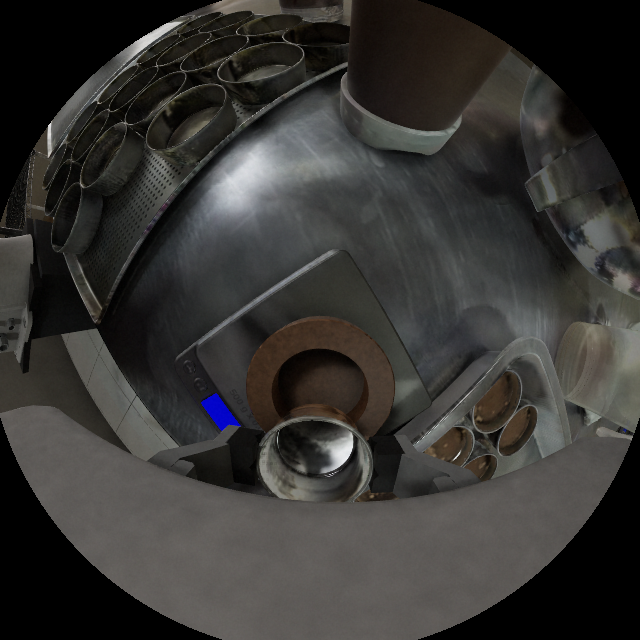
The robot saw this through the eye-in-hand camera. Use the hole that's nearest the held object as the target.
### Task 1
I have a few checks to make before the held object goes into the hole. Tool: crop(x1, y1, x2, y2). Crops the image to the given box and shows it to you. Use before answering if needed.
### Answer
crop(190, 320, 410, 540)
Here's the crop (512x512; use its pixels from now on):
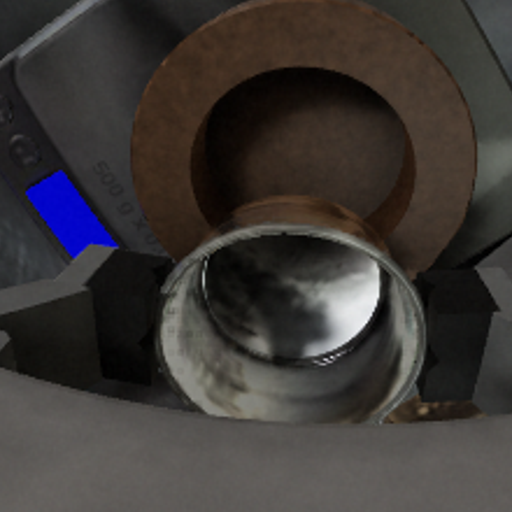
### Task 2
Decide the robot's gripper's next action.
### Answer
Swing the held object's tail end 9.9° to the far side, pivoting on its leading end. Shift the held object 21.3 mm to the near side. Then guide it straight in.
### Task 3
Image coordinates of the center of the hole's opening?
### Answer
(302, 177)
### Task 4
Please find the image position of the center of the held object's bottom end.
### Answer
(292, 286)
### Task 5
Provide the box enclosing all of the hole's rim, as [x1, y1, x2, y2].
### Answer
[189, 67, 415, 270]
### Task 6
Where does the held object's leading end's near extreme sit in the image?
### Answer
(300, 192)
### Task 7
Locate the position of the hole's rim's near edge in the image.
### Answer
(310, 66)
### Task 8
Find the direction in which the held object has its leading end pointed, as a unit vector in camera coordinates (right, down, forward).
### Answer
[0.01, 0.09, 1.00]
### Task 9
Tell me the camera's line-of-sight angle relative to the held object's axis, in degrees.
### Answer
25.7°
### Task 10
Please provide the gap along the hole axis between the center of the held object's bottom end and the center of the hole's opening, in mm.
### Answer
5.8 mm
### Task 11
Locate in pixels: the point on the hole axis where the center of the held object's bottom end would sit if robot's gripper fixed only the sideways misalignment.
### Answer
(301, 190)
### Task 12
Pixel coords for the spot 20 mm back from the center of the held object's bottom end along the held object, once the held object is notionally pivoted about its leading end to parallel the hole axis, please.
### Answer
(287, 354)
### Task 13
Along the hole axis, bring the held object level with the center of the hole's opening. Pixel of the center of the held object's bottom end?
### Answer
(294, 270)
